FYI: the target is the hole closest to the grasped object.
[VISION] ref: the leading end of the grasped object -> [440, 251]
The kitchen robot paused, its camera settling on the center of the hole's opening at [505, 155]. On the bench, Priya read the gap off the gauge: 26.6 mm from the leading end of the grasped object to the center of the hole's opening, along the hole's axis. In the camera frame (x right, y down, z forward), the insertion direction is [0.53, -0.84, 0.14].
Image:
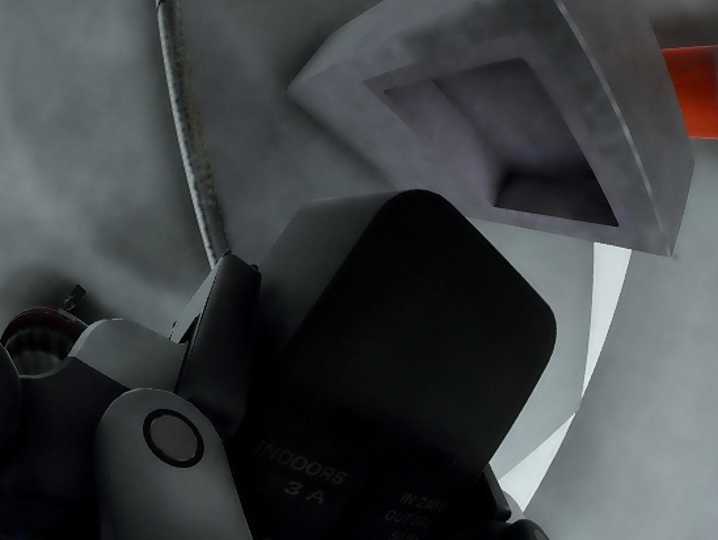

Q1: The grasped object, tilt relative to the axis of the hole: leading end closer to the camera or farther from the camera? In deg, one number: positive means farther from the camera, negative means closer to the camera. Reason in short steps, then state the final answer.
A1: Leading end at [440, 251]
50 mm back along its center line: [302, 457]
If it were straight, that would be at [310, 454]
The difference has a component of 8.1 px closer to the camera
At about 1.88 px/mm, that's 8.1 / 1.88 = 4.3 mm
Its back end leans asin(4.3 / 50) = 5° that way, so its leading end points farther from the camera
So: 5
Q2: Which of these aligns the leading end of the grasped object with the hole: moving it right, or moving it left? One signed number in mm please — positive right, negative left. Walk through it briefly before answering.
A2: Leading end at [440, 251], hole at [505, 155]
Gap along the axis ≈ 26.6 mm
Pushed straight in, it lands at [496, 149]
Its miss has a component of 10.5 px left
Scale that way ≈ 4.45 px/mm
Offset = 10.5 / 4.45 = 2.4 mm
So: 2.4
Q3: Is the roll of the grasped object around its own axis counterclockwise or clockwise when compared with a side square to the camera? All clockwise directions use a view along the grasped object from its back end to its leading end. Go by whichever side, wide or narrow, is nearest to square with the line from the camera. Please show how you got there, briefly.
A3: Across its leading end, its midline runs from [371, 189] to [492, 299]
Square to the camera, that would run from [358, 201] to [520, 301]
So it's rolled about 34° clockwise
So: clockwise
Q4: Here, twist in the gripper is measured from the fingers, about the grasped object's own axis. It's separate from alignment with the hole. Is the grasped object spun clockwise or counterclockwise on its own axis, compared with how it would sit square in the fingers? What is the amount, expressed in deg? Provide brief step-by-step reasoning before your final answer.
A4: Across its leading end, its midline runs from [371, 189] to [492, 299]
Square in the fingers, that would run from [370, 189] to [493, 300]
So it's rolled about 1° clockwise
So: clockwise, 1°
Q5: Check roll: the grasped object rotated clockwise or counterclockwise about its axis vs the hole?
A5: counterclockwise
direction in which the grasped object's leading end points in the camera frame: [0.55, -0.80, 0.22]
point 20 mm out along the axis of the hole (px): [464, 230]
